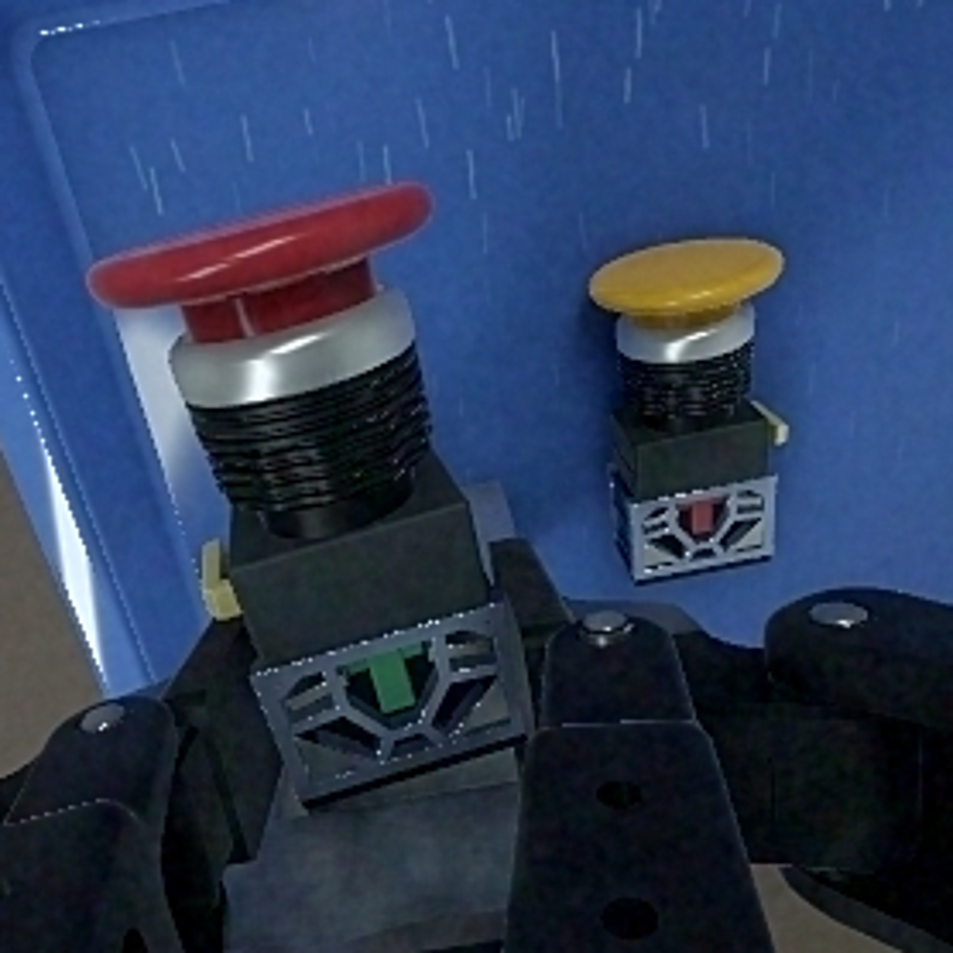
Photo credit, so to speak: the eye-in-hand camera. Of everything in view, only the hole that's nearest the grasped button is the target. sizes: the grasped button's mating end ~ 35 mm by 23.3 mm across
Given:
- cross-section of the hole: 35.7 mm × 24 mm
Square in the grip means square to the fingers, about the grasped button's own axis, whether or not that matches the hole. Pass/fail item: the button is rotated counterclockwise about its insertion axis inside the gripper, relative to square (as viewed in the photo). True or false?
True
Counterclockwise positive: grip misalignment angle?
+8°
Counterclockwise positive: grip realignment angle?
-8°
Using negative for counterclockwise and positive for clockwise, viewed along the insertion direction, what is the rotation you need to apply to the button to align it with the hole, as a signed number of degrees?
+10°
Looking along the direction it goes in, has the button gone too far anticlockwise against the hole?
Yes
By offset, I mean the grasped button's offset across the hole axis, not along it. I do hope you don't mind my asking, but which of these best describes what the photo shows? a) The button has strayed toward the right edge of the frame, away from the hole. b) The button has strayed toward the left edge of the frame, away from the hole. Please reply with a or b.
a
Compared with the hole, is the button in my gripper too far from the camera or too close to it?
It's too far from the camera.
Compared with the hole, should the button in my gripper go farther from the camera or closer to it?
It should go closer to the camera.
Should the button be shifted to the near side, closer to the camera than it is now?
Yes
